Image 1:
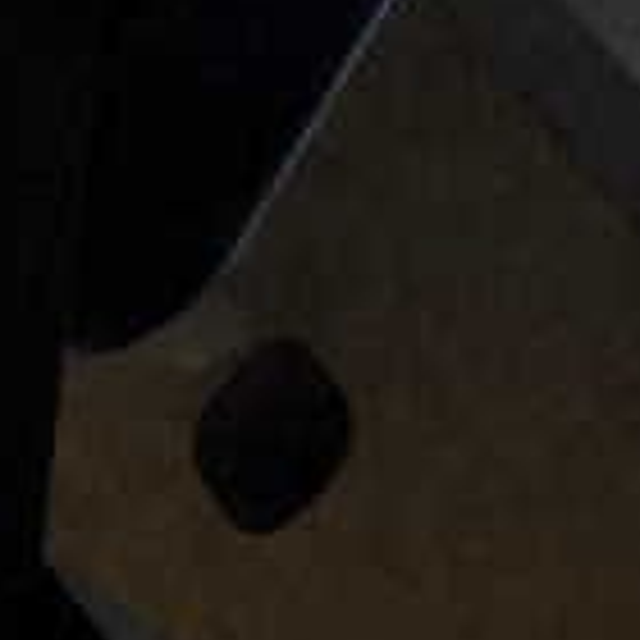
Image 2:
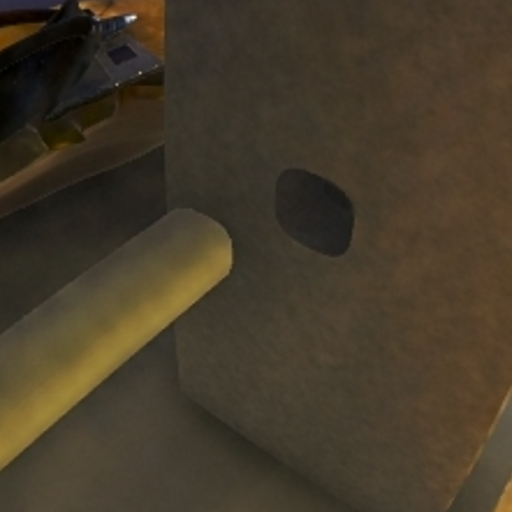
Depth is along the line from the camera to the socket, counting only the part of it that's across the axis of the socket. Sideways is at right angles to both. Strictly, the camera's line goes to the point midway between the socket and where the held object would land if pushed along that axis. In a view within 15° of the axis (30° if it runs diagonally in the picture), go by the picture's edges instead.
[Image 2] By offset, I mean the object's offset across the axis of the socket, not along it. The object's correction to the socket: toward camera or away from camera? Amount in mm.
Toward camera, 7.1 mm.

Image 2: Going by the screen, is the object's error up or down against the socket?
The error is up on the screen.

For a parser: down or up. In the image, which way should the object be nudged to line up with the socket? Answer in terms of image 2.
down

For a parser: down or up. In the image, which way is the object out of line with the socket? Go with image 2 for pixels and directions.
up

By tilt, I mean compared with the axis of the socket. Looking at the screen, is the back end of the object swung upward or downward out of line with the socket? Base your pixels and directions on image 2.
downward

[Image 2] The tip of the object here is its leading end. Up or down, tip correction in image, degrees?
Down 5°
